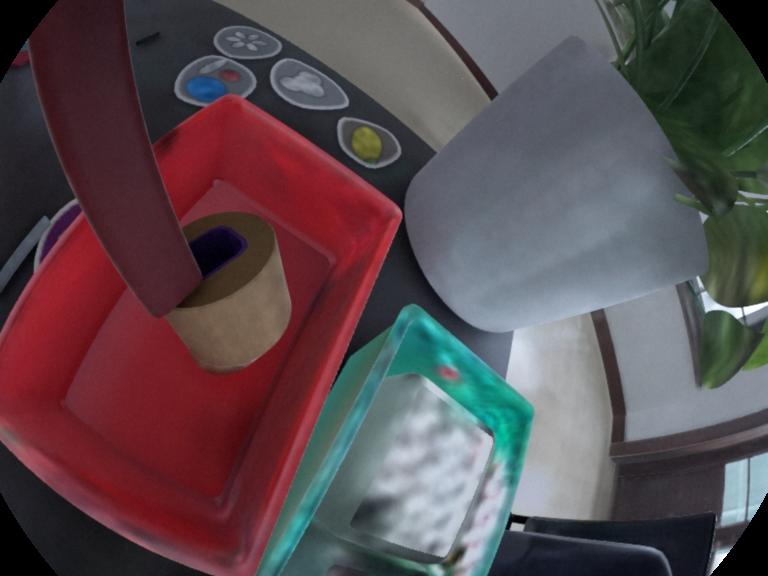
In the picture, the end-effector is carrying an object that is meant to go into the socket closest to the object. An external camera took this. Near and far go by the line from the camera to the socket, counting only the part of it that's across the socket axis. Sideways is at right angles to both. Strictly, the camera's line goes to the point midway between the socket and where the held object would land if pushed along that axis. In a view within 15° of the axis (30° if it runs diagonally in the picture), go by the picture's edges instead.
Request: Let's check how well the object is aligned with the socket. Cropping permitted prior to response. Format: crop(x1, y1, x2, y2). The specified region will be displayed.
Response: crop(0, 60, 410, 470)
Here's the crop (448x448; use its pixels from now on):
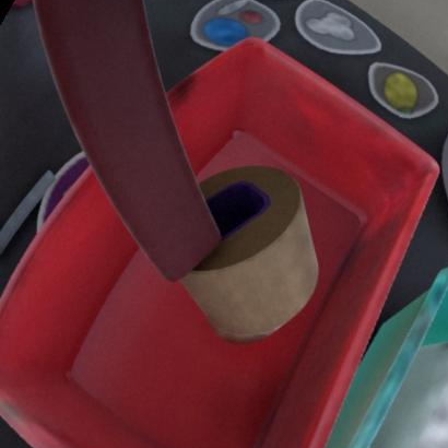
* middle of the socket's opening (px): [226, 209]
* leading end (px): [184, 247]
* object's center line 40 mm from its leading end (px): [106, 76]
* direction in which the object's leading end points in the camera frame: [-0.08, 0.65, 0.75]
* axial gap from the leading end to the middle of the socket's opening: 0.07 cm
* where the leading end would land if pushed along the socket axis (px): [185, 249]
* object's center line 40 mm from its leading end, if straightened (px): [109, 74]
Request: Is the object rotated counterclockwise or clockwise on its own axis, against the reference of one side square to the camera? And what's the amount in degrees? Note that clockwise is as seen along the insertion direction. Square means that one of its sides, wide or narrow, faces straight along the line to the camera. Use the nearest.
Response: counterclockwise, 10°
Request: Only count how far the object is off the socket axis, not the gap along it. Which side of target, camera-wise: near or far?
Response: Near.
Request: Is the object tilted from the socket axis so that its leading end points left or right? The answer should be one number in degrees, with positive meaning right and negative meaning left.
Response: 1
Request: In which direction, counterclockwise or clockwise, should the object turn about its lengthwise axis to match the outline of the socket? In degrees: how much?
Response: clockwise, 8°
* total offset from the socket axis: 1.42 cm
